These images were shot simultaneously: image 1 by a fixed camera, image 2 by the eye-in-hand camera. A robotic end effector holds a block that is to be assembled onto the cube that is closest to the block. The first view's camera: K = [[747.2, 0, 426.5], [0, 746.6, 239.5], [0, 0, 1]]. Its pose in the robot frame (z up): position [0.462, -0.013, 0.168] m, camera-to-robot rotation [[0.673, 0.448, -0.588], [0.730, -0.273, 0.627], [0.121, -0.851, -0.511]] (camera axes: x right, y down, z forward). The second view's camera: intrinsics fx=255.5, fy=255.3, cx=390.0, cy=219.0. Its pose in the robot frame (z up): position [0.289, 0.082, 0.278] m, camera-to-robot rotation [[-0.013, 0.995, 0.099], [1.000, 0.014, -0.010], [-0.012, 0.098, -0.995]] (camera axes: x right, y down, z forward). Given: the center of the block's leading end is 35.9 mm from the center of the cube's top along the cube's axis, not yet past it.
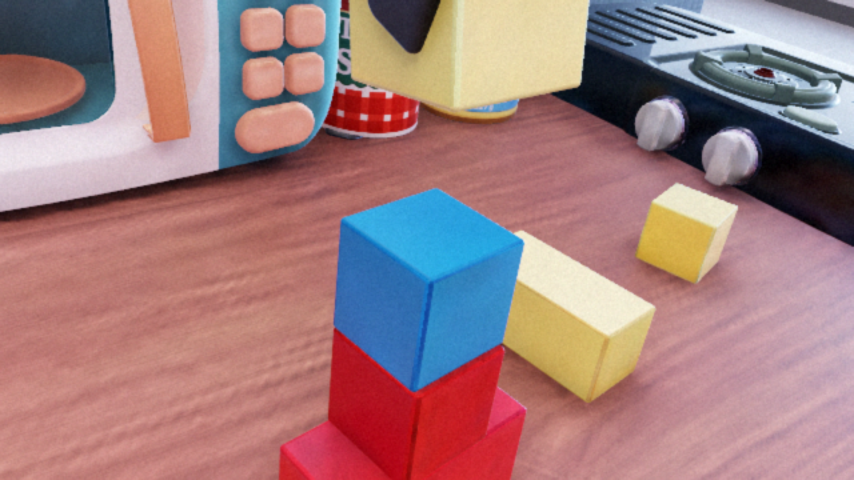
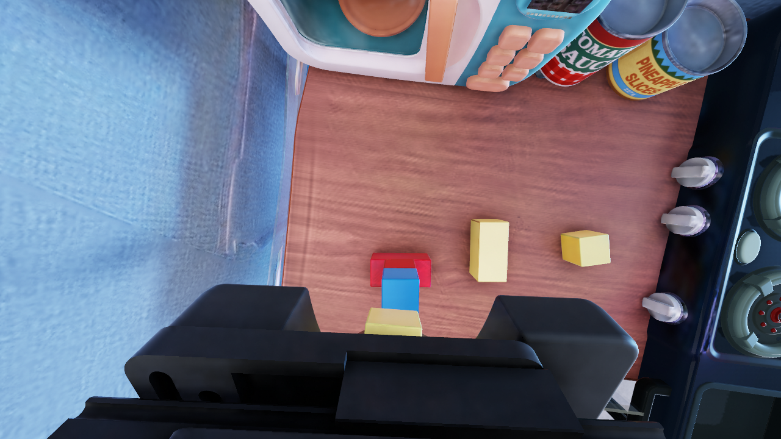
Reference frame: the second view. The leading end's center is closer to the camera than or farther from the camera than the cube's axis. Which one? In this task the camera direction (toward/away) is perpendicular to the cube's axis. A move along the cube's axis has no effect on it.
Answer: farther
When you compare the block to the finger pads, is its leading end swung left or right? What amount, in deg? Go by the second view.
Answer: Hard to tell from this view: somewhere between 16° left and 15° right. I'd look again from closer, or from another side.
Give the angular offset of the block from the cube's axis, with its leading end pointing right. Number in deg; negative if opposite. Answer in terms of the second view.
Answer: 0
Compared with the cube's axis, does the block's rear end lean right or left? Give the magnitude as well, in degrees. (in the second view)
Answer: 0°
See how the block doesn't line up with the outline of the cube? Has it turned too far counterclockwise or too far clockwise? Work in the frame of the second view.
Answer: clockwise
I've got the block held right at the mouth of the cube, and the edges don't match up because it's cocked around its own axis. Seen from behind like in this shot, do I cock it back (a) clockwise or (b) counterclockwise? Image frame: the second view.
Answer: b
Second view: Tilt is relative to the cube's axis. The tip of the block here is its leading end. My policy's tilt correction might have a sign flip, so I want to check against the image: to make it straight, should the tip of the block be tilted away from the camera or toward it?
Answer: The tip should be tilted toward the camera.
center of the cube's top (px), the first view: [433, 228]
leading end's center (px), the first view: [464, 84]
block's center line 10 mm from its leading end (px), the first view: [466, 26]
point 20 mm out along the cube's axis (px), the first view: [446, 142]
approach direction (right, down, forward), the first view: [-0.12, 0.85, 0.51]
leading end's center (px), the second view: [392, 331]
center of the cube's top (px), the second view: [400, 297]
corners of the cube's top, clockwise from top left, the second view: [381, 278], [419, 279], [418, 315], [381, 314]
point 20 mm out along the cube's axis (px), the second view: [401, 308]
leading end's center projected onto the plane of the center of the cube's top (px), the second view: [392, 306]
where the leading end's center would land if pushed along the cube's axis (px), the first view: [438, 253]
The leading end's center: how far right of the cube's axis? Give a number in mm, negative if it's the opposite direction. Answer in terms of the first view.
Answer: 1.8
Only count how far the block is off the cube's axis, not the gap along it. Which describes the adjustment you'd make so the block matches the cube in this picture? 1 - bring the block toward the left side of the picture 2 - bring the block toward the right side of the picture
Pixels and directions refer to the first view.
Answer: 1
